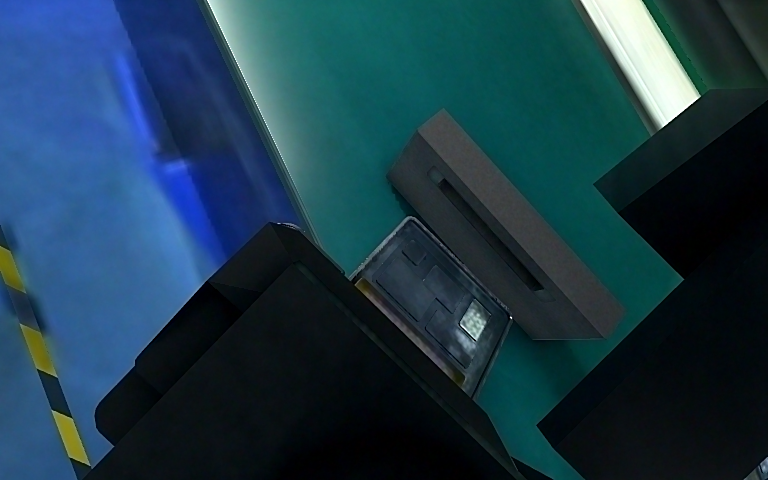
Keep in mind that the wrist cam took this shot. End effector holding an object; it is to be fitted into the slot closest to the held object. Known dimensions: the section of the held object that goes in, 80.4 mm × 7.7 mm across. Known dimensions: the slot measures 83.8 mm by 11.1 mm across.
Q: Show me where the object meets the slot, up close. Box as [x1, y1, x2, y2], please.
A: [330, 90, 630, 390]
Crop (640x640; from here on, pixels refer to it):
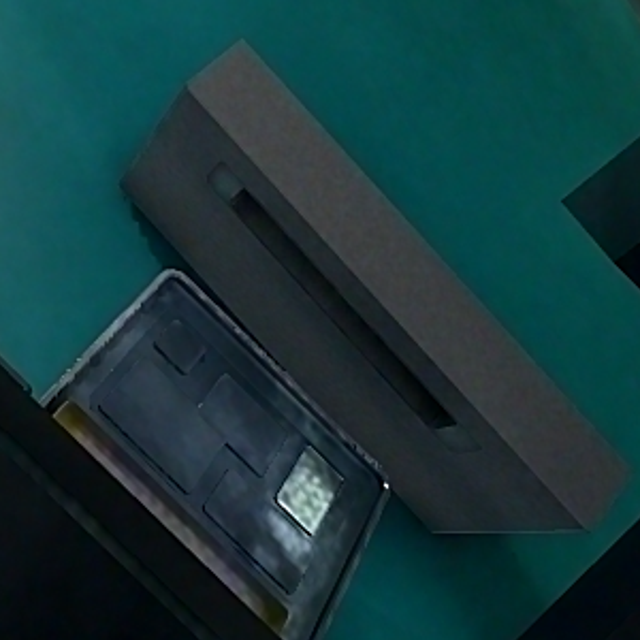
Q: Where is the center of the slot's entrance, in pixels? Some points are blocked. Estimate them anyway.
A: [340, 310]
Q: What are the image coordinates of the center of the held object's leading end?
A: [277, 377]
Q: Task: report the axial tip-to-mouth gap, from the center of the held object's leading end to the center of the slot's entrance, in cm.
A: 2.68
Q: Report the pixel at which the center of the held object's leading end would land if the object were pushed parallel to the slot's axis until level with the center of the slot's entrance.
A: [340, 312]
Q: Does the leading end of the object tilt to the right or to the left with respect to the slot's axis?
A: Left
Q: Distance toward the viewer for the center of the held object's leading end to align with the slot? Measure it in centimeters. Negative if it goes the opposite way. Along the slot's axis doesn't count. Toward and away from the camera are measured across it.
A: 0.03
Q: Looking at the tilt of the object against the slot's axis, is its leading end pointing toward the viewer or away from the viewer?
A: Away
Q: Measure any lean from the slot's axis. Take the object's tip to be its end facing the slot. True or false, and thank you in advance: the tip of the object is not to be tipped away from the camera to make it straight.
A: True
